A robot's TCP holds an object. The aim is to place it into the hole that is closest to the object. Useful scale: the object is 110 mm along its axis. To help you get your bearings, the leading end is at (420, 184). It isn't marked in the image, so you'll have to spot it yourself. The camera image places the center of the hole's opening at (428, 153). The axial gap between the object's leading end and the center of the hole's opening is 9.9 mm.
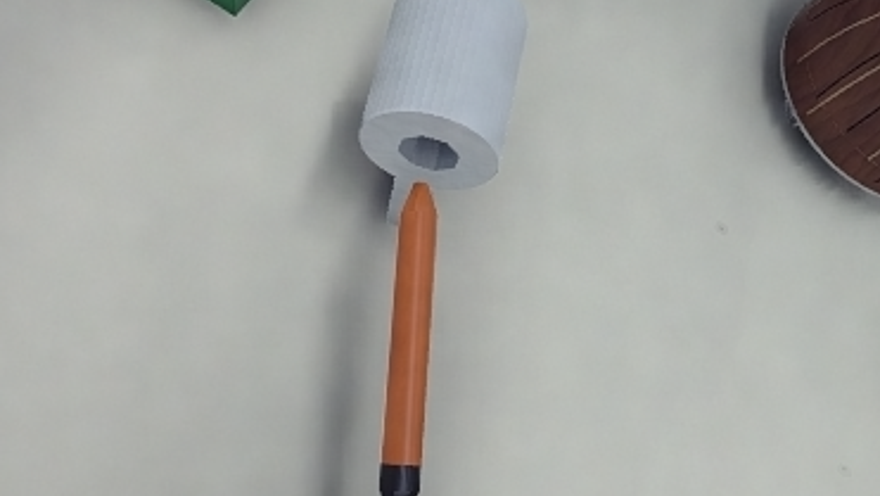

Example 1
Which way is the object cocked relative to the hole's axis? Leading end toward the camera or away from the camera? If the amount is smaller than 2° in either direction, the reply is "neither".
toward
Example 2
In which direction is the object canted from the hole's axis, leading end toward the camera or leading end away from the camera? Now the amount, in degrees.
toward, 6.3°
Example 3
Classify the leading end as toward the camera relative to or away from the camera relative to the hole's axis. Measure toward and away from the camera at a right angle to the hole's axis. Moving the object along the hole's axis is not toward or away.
toward
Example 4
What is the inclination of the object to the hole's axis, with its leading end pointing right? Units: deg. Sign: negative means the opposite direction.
-8.9
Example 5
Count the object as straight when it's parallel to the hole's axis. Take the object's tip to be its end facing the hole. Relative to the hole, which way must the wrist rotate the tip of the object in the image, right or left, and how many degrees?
Right, 8.9 degrees
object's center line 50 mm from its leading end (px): (399, 473)
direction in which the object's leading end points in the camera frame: [0.06, -0.98, 0.20]
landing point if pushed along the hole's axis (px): (432, 136)
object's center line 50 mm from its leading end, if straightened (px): (352, 466)
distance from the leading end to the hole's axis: 6.4 mm
